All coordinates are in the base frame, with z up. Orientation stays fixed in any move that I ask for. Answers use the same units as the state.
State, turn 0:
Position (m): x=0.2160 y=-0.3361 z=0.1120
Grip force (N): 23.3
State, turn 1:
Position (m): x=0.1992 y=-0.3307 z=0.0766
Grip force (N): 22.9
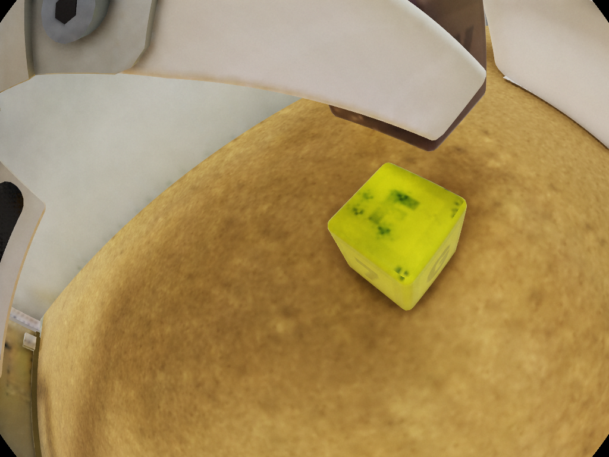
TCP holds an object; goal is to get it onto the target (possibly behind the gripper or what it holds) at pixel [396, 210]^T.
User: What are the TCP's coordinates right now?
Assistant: x=0.1992 y=-0.3307 z=0.0766

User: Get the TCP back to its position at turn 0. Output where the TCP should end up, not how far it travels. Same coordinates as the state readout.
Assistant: x=0.2160 y=-0.3361 z=0.1120

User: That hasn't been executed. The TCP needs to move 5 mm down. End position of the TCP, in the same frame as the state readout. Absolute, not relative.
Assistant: x=0.1992 y=-0.3307 z=0.0716
